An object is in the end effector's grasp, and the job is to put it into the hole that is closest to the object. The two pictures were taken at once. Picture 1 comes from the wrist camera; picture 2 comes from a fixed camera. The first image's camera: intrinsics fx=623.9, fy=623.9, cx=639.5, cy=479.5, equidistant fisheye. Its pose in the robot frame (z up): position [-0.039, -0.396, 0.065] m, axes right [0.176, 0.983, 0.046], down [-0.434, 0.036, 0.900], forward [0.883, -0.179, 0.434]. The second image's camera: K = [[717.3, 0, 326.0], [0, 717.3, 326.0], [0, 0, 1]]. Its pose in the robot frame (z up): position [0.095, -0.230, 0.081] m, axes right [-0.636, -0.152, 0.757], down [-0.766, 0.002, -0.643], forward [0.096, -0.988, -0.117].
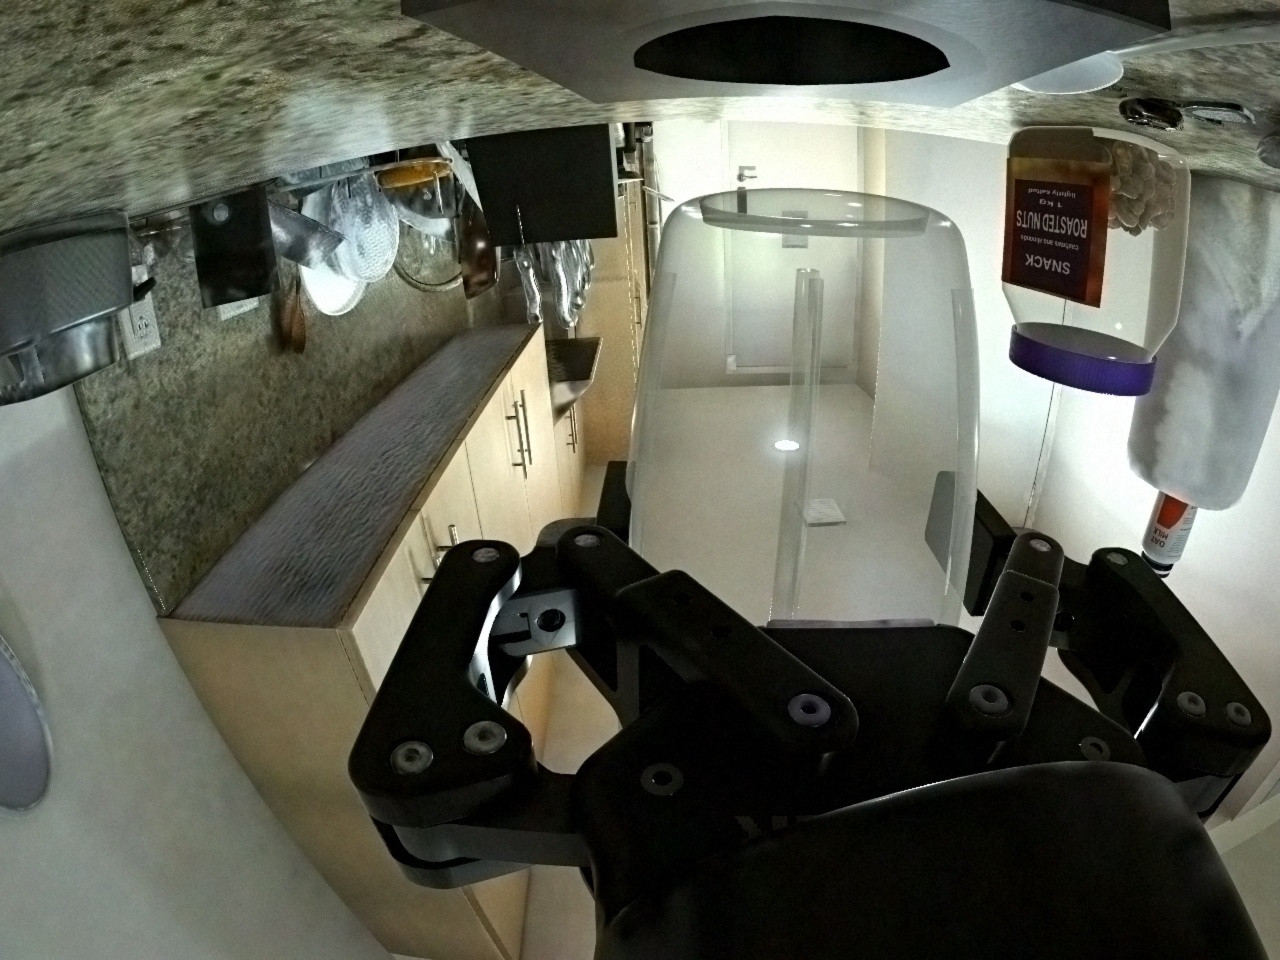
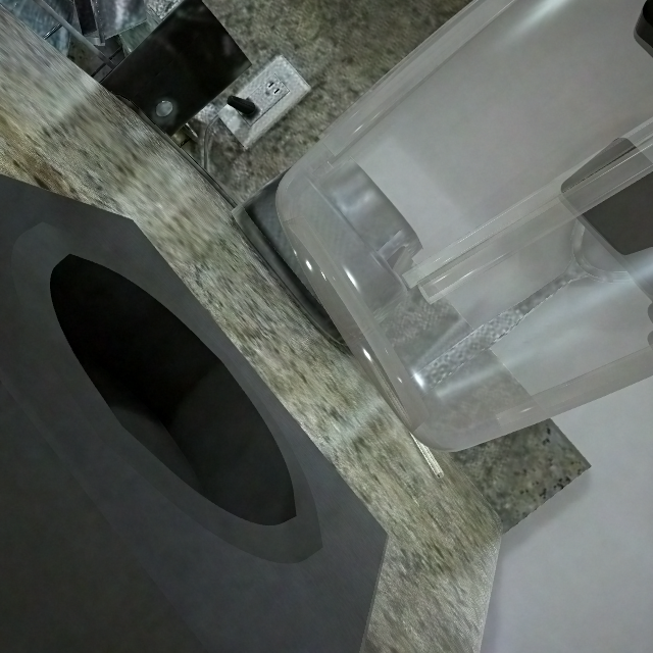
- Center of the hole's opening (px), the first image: (790, 58)
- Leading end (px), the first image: (814, 206)
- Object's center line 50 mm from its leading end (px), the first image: (805, 421)
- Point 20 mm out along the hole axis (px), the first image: (793, 135)
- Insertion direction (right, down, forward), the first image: [-0.05, -0.90, -0.43]
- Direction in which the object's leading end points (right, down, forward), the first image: [0.00, -0.95, -0.30]
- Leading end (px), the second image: (348, 325)
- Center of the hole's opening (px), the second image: (183, 385)
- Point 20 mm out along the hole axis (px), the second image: (249, 328)
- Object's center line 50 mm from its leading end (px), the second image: (554, 198)
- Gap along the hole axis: 37.9 mm
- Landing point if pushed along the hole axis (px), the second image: (217, 436)
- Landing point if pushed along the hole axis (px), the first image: (810, 46)

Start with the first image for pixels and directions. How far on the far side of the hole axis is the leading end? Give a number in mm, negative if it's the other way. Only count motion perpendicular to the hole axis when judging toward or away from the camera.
-13.7

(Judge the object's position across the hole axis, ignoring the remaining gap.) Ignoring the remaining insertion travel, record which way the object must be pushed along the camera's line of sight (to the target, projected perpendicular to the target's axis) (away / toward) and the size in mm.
Away, 13.7 mm

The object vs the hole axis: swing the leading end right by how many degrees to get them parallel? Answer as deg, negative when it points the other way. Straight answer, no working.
-0.8

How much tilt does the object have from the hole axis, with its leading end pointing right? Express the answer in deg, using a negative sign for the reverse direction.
0.8

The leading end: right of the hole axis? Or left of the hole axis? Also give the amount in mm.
Right, 4.7 mm

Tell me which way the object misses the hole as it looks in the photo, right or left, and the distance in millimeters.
Right, 4.7 millimeters

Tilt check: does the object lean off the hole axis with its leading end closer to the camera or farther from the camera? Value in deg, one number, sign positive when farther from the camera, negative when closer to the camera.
8.5

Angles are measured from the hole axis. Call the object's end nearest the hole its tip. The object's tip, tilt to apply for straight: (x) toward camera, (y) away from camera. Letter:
x

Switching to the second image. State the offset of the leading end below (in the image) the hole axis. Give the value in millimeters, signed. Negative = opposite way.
13.5

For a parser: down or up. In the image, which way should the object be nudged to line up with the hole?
up
